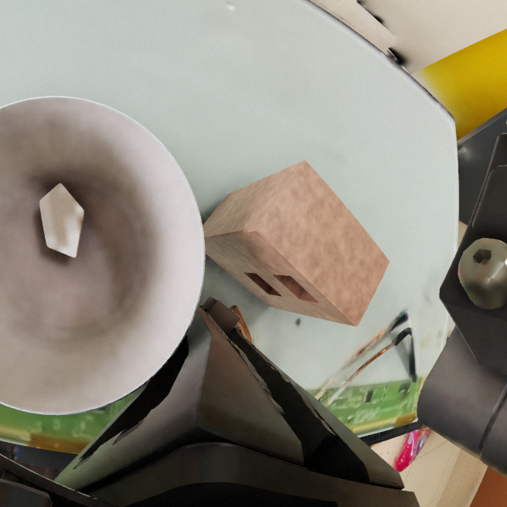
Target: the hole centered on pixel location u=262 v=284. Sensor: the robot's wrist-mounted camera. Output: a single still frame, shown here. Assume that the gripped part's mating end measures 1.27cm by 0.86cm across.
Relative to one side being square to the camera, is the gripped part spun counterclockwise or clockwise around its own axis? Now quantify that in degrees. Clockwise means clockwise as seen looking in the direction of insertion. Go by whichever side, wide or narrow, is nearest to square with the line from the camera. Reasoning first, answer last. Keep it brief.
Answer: Across its leading end, its midline runs from (213, 297) to (236, 315)
Square to the camera, that would run from (212, 296) to (238, 316)
So it's rolled about 26° clockwise
Answer: Clockwise, 26 degrees
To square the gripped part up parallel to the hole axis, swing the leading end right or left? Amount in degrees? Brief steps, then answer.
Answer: Leading end at (225, 306)
10 mm back along its center line: (209, 327)
If it were straight, that would be at (209, 328)
The difference has a component of 0.9 px left
At about 2.69 px/mm, that's 0.9 / 2.69 = 0.3 mm
Its tail end leans asin(0.3 / 10) = 2° that way, so its leading end points right
Answer: Left, 2 degrees
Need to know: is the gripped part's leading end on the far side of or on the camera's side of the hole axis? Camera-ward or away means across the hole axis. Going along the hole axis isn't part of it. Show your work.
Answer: Leading end at (225, 306), hole at (262, 284)
Gap along the axis ≈ 16.3 mm
Pushed straight in, it lands at (249, 272)
Its miss has a component of 2.7 px towards the camera
Scale that way ≈ 0.64 px/mm
Offset = 2.7 / 0.64 = 4.2 mm
Answer: Camera's side
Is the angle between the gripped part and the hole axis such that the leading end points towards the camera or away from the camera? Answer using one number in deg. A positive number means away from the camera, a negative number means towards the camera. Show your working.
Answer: If it were straight, the gripped part would be seen about 83° from end-on
It's seen about 87° from end-on
Its tail end leans 87 - 83 = 4° away from the camera, so its leading end points towards the camera
Answer: -4
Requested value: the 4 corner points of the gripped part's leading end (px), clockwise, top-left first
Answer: (209, 294), (217, 299), (241, 318), (232, 312)
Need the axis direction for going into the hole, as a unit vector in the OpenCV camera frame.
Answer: [0.56, -0.77, 0.30]
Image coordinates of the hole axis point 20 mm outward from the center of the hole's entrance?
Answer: (234, 325)
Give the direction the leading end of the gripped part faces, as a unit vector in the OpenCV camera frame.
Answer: [0.59, -0.77, 0.23]
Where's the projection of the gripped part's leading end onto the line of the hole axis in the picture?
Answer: (239, 318)
